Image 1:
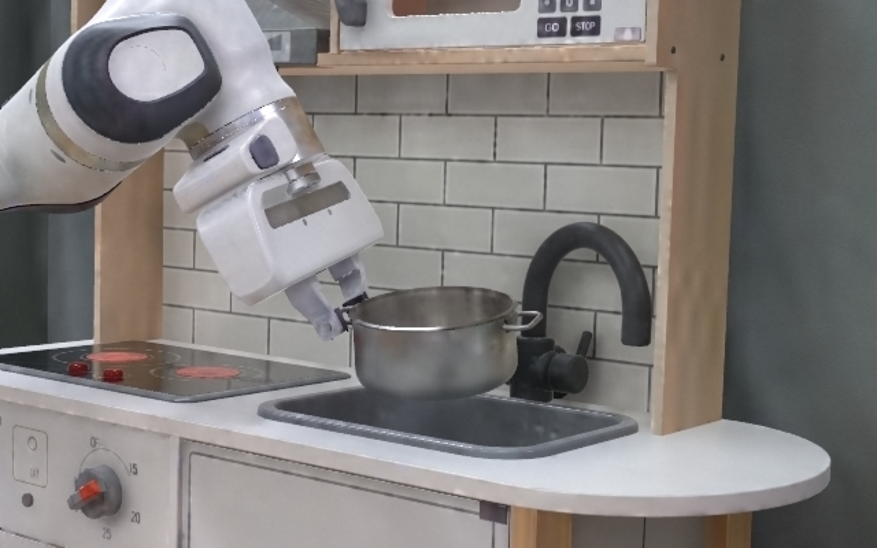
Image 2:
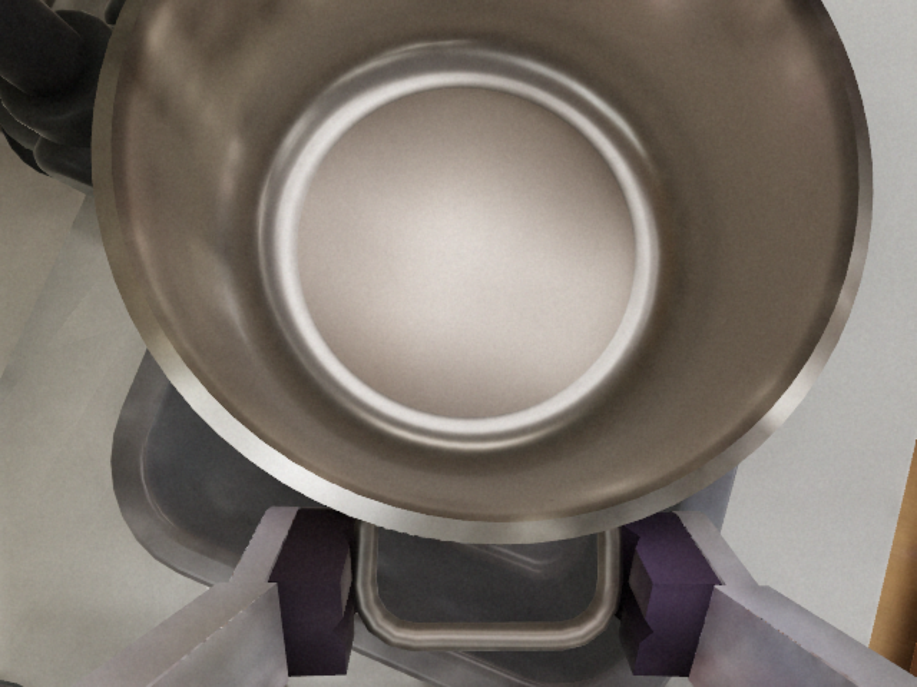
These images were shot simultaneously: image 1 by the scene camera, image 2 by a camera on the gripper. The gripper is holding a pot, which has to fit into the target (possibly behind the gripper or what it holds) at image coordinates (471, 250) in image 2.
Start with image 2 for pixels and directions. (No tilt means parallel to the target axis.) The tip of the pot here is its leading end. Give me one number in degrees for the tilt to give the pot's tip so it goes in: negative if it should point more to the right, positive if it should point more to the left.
-9.2°
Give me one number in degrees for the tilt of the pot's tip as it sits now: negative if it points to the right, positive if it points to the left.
+9.2°
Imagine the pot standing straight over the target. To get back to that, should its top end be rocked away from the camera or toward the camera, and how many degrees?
Away from the camera, 4.2 degrees.
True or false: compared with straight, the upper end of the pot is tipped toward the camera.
True
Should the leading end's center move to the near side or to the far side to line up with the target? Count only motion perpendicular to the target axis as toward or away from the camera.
Far side
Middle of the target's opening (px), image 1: [447, 412]
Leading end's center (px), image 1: [437, 380]
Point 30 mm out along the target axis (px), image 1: [448, 371]
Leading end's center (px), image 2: [469, 247]
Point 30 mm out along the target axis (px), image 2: [463, 209]
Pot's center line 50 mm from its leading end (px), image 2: [500, 153]
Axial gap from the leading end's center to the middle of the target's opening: 22.9 mm
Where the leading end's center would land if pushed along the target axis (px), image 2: [475, 273]
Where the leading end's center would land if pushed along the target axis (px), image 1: [436, 411]
